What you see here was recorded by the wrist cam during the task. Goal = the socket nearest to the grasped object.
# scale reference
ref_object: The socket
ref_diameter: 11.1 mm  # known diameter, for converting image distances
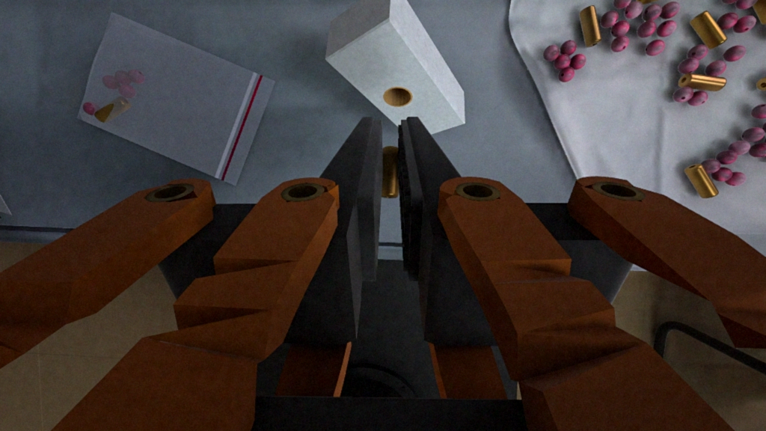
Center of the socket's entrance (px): (397, 97)
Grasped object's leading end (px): (391, 148)
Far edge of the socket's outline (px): (397, 106)
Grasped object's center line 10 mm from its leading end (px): (390, 173)
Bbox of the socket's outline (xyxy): [384, 87, 410, 105]
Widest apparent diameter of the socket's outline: 26 px
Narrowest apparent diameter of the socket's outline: 18 px
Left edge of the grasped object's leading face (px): (381, 147)
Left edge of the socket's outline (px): (384, 96)
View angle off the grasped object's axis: 73 deg
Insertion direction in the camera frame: [0.05, -0.95, 0.30]
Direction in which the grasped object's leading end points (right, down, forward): [0.04, -1.00, 0.06]
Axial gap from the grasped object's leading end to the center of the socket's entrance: 26.3 mm
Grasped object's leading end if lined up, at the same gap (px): (395, 151)
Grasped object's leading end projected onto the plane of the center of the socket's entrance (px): (394, 92)
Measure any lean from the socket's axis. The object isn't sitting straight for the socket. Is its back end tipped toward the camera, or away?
Away
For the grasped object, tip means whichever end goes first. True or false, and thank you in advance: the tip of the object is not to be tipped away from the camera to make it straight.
False
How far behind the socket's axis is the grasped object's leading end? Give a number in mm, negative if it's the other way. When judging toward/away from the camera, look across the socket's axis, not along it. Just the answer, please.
-2.9
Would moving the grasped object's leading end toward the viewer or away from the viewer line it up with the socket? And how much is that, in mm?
2.9 mm away
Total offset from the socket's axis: 3.4 mm
